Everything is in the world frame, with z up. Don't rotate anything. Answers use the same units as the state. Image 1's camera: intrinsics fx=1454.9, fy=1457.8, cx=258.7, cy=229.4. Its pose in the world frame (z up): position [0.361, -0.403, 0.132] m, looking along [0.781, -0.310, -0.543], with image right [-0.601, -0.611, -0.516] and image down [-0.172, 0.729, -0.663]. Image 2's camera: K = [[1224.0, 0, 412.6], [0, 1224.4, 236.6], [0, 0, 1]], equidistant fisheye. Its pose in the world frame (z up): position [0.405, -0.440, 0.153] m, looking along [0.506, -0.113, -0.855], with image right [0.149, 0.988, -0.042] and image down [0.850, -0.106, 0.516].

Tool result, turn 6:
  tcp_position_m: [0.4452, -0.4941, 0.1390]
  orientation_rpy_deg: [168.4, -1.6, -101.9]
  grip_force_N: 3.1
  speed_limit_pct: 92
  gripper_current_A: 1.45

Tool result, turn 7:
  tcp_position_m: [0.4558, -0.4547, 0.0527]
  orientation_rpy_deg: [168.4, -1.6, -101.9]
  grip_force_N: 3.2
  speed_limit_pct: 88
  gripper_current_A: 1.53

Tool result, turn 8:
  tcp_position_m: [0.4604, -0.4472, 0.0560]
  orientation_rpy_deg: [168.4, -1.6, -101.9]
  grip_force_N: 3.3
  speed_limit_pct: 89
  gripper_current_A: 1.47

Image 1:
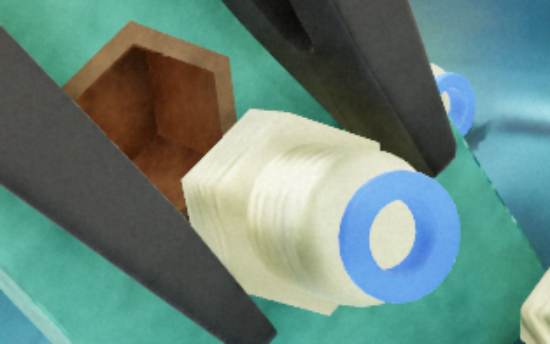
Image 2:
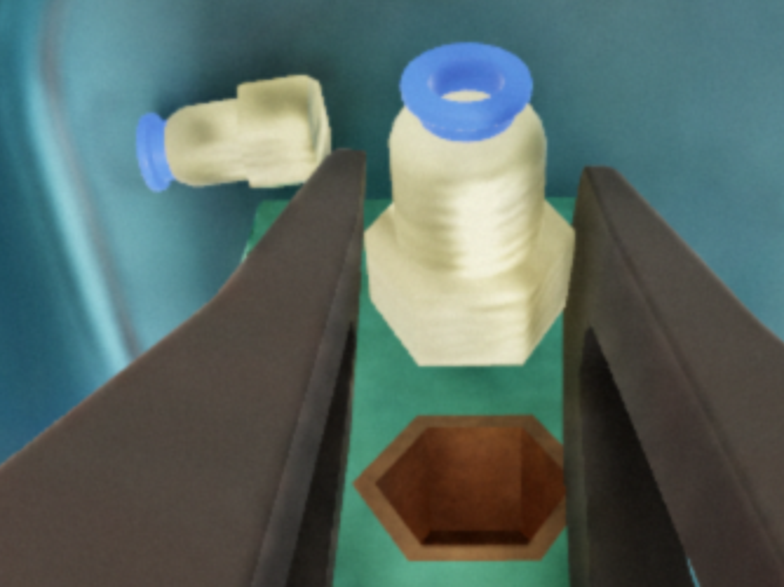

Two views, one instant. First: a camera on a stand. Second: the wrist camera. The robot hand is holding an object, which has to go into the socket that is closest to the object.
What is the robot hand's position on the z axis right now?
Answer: 0.0560
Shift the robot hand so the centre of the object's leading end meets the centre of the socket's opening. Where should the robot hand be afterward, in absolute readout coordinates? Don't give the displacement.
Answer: [0.4799, -0.4492, 0.0597]
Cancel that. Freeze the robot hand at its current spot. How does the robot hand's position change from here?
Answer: [0.0000, 0.0000, 0.0000]
